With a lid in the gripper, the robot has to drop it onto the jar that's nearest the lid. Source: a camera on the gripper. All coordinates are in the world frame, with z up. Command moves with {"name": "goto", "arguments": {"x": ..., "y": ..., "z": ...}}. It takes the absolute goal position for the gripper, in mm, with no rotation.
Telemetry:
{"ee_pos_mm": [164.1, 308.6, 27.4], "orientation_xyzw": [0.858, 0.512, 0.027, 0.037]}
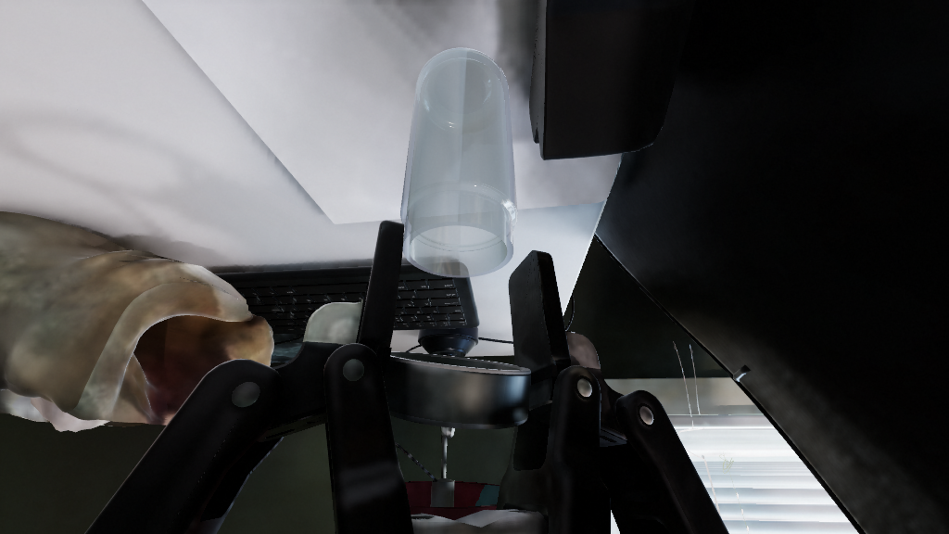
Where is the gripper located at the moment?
[164.1, 308.6, 27.4]
